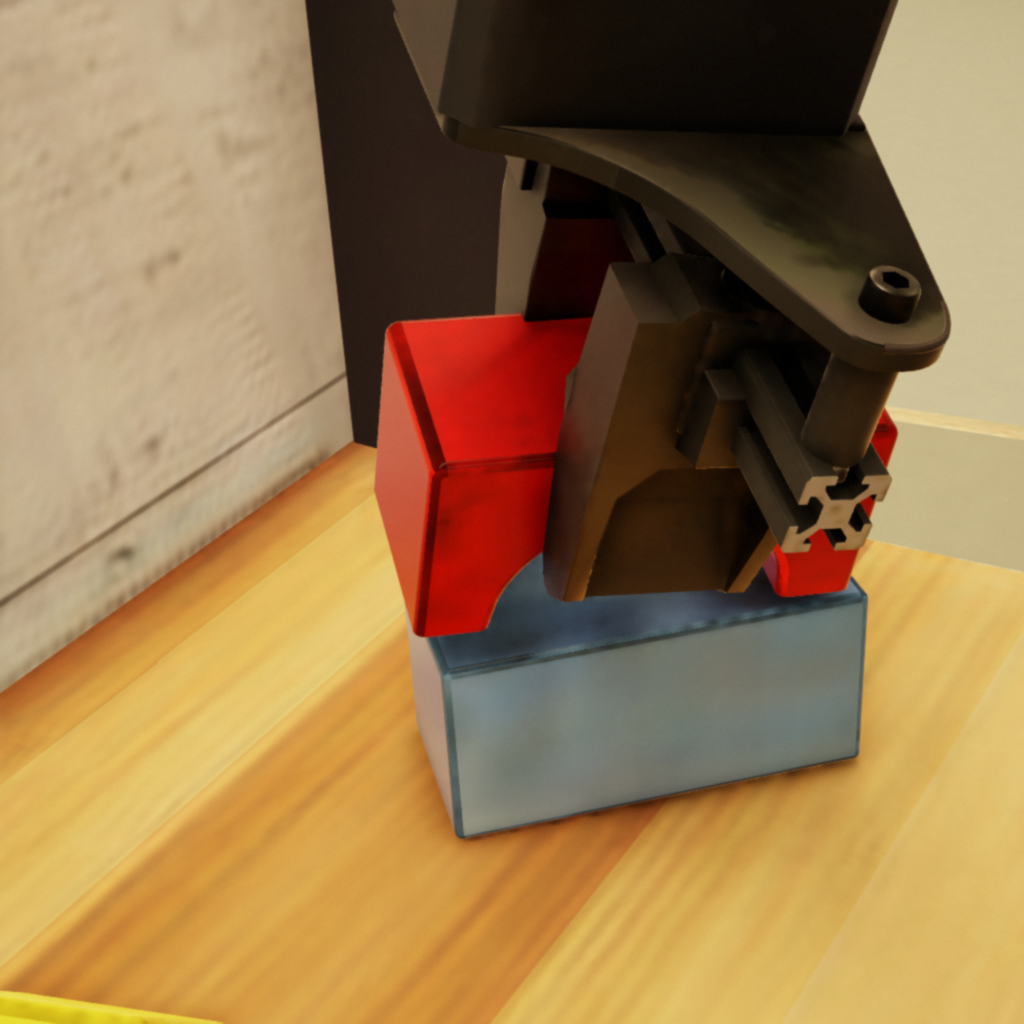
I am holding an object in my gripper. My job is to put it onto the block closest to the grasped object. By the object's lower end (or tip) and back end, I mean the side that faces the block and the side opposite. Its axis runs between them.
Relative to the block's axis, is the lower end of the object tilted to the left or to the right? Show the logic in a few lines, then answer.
Lower end at (608, 538)
10 mm back along its center line: (619, 485)
If it were straight, that would be at (606, 474)
The difference has a component of 12.4 px to the right
At about 7.46 px/mm, that's 12.4 / 7.46 = 1.7 mm
Its back end leans asin(1.7 / 10) = 10° that way, so its lower end points to the left
Answer: Left

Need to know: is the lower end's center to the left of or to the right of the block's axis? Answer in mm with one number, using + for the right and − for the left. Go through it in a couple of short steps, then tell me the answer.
Lower end at (608, 538), block at (629, 579)
Gap along the axis ≈ 8.4 mm
Pushed straight on, it lands at (610, 590)
Its miss has a component of 19.6 px to the left
Scale that way ≈ 7.13 px/mm
Offset = 19.6 / 7.13 = 2.7 mm
Answer: -2.7

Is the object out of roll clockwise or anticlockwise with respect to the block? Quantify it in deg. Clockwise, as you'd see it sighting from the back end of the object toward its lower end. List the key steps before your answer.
Across its lower end, its midline runs from (392, 559) to (812, 518)
Matched to the block, that would run from (392, 559) to (812, 518)
So it's rolled about 0°
Answer: 0°

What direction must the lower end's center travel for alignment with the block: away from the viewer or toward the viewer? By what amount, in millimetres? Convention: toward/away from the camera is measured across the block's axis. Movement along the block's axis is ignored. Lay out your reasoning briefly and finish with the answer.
Lower end at (608, 538), block at (629, 579)
Gap along the axis ≈ 8.4 mm
Pushed straight on, it lands at (610, 590)
Its miss has a component of 9.9 px toward the viewer
Scale that way ≈ 3.78 px/mm
Offset = 9.9 / 3.78 = 2.6 mm
Answer: 2.6 mm away

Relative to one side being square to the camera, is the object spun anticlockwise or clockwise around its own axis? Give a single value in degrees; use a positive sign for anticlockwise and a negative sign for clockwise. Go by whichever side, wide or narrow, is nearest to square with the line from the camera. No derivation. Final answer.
24

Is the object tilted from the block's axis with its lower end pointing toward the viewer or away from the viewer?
Away

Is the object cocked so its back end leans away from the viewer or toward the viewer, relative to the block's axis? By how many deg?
13° toward

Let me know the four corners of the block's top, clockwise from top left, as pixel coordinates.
(398, 565), (793, 496), (873, 594), (440, 675)

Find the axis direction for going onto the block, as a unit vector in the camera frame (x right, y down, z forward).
[0.05, 0.87, 0.49]

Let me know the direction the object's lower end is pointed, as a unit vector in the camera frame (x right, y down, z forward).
[-0.11, 0.72, 0.68]

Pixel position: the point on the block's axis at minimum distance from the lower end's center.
(628, 528)
